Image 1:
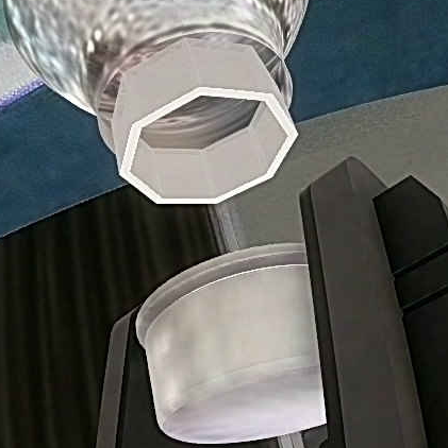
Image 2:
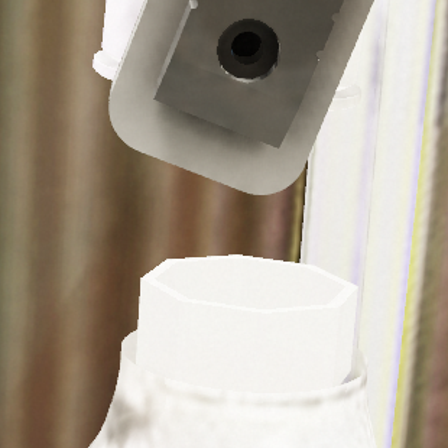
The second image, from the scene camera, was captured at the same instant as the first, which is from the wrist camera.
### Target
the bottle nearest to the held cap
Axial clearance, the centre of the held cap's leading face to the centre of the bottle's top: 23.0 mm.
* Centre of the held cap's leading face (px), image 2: [227, 84]
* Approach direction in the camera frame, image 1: [-0.24, -0.91, 0.33]
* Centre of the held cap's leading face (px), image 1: [257, 309]
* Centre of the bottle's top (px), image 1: [209, 152]
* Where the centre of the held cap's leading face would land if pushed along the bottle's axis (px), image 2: [213, 273]

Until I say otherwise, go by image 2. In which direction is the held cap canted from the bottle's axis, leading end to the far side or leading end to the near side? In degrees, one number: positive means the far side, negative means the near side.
-1.1
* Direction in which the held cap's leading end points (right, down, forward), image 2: [-0.13, 0.96, 0.25]

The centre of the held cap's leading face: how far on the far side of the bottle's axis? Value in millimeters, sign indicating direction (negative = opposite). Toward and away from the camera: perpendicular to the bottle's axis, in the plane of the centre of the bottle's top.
+2.5

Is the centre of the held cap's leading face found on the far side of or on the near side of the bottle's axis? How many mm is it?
Far side, 2.5 mm
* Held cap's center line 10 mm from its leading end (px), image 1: [274, 382]

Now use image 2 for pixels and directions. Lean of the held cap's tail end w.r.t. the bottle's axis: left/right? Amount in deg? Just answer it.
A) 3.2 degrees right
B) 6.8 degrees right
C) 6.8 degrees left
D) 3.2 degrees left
A

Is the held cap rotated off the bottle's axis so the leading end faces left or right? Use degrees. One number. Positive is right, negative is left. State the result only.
-3.2

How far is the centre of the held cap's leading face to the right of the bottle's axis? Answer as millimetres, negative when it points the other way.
-4.5
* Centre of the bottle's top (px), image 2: [250, 282]
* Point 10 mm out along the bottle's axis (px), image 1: [225, 208]
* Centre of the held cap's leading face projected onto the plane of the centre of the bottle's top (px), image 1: [217, 173]

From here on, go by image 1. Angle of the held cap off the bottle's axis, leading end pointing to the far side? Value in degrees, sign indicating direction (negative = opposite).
+2.2
